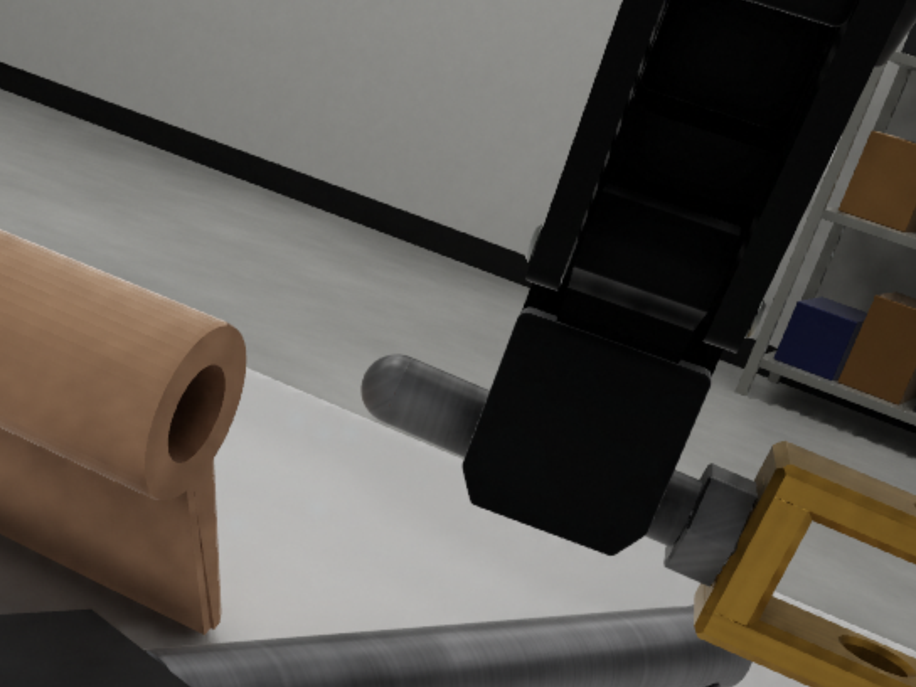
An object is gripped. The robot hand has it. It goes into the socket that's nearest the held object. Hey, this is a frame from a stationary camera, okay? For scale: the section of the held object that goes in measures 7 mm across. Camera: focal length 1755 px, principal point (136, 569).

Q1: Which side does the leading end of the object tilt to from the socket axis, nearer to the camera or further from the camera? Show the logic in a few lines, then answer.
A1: If it were straight, the object would be seen about 71° from end-on
It's seen about 85° from end-on
Its back end leans 85 - 71 = 14° further from the camera, so its leading end points nearer to the camera
=> Nearer
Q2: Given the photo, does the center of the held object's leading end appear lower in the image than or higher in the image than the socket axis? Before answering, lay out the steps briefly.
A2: Leading end at (364, 375), socket at (197, 414)
Gap along the axis ≈ 14.9 mm
Pushed straight in, it lands at (237, 323)
Its miss has a component of 99.1 px toward the top of the picture
Scale that way ≈ 9.76 px/mm
Offset = 99.1 / 9.76 = 10.2 mm
=> Higher
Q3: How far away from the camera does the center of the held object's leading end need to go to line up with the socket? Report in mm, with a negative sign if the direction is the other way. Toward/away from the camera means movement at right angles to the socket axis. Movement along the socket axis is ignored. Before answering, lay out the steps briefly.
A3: Leading end at (364, 375), socket at (197, 414)
Gap along the axis ≈ 14.9 mm
Pushed straight in, it lands at (237, 323)
Its miss has a component of 2.0 px further from the camera
Scale that way ≈ 3.87 px/mm
Offset = 2.0 / 3.87 = 0.5 mm
=> -0.5
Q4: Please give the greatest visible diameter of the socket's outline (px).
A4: 105
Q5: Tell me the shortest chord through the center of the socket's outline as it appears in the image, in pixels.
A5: 42
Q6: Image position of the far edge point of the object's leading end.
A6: (366, 377)
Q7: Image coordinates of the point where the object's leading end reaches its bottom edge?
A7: (352, 402)
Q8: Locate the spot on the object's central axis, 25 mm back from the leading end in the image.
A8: (599, 477)
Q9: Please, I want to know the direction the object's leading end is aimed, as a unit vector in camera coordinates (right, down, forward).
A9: [-0.90, -0.41, 0.17]
